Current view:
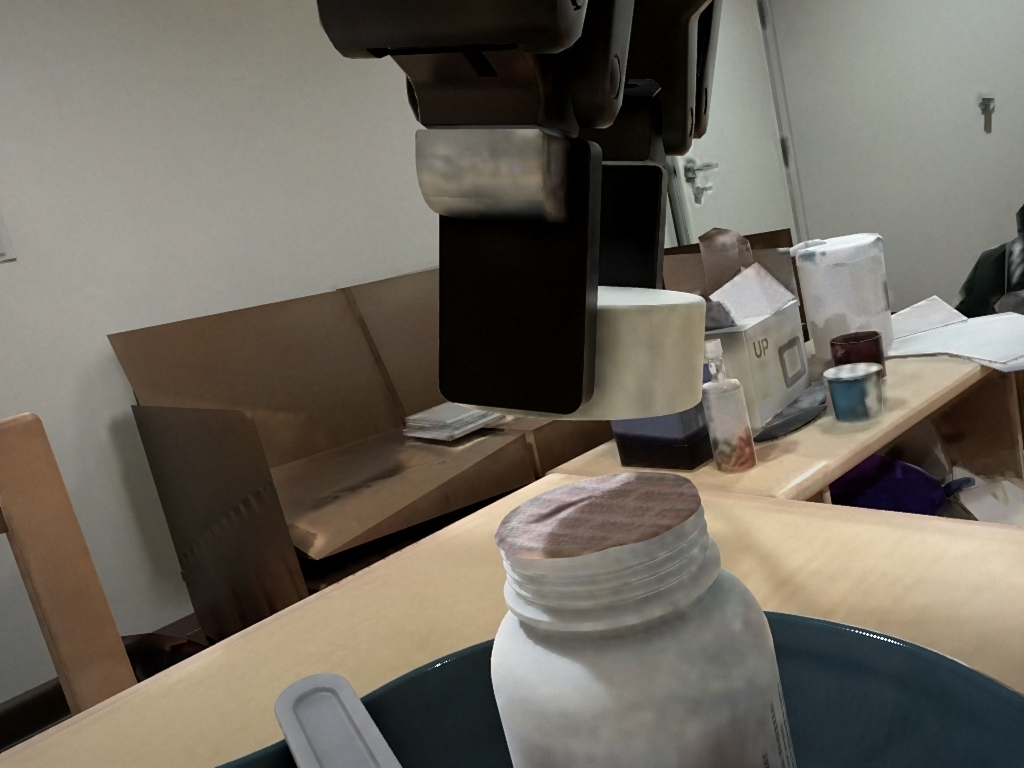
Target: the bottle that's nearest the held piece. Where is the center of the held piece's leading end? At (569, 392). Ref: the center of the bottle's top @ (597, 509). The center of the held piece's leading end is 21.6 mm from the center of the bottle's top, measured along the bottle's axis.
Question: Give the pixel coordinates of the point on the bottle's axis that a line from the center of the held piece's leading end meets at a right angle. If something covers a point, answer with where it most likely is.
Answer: (571, 391)
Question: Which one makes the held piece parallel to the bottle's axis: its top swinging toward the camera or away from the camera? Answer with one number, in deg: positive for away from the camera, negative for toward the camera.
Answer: -1
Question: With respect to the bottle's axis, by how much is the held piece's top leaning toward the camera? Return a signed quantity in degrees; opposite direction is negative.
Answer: -1
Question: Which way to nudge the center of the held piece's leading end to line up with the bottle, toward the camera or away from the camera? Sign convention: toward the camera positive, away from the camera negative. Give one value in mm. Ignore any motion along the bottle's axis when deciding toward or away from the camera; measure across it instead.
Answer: -0.1
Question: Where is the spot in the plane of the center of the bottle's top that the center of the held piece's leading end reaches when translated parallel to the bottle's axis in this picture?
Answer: (595, 510)
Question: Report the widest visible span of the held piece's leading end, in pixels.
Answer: 261 px
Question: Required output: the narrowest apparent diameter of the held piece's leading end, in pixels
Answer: 49 px
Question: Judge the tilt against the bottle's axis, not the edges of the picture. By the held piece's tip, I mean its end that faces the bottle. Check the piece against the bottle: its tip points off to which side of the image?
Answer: Left
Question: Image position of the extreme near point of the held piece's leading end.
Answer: (576, 420)
